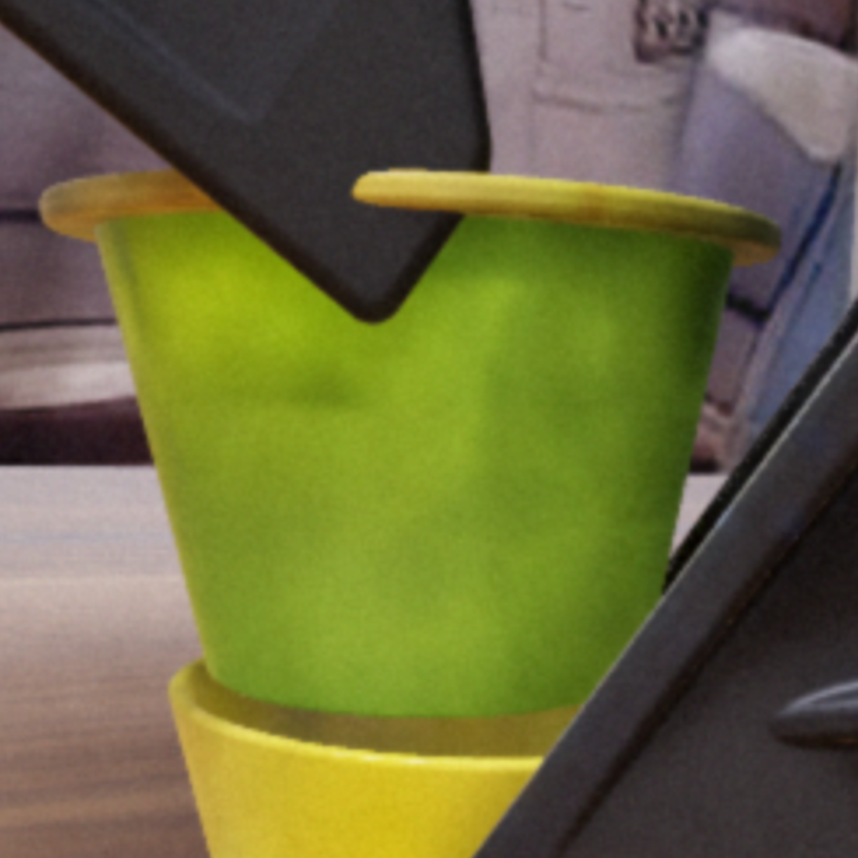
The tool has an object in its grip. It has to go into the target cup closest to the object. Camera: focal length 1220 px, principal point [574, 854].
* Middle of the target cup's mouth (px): [476, 679]
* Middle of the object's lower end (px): [430, 662]
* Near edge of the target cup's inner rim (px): [482, 761]
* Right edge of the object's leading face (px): [645, 663]
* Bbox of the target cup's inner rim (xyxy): [185, 626, 756, 761]
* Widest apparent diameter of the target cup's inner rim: 571 px
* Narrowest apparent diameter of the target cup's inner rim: 135 px
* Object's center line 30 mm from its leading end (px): [424, 296]
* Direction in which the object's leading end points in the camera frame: [-0.03, 0.93, 0.37]
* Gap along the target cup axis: 1 mm
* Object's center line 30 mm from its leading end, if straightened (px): [432, 297]
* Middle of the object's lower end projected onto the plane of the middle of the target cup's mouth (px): [430, 670]

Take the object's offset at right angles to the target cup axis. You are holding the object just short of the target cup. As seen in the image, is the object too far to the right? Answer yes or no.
No

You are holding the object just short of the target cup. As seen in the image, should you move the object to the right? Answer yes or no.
Yes

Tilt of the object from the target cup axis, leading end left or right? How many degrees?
Right, 1 degree

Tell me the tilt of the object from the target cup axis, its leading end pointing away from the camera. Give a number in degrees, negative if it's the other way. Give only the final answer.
0
